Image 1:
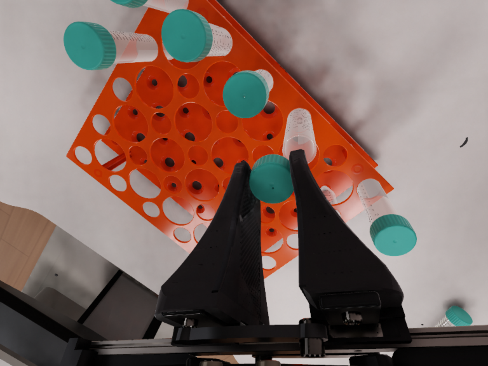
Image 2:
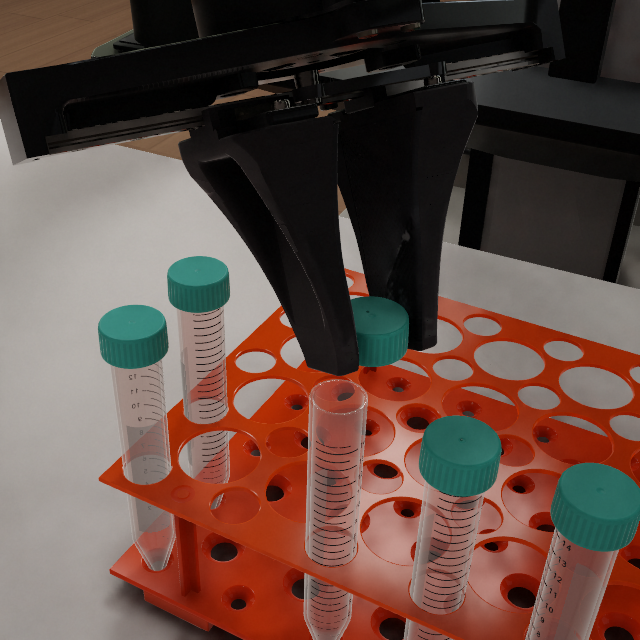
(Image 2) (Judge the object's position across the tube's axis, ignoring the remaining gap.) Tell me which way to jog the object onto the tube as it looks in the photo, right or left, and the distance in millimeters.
Left, 8.1 millimeters

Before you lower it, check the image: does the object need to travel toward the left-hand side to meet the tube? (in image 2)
Yes

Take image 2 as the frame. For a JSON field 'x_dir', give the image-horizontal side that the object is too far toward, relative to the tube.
right

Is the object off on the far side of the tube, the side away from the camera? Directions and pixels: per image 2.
Yes

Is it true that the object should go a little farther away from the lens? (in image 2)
No

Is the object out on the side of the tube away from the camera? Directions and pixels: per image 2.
Yes
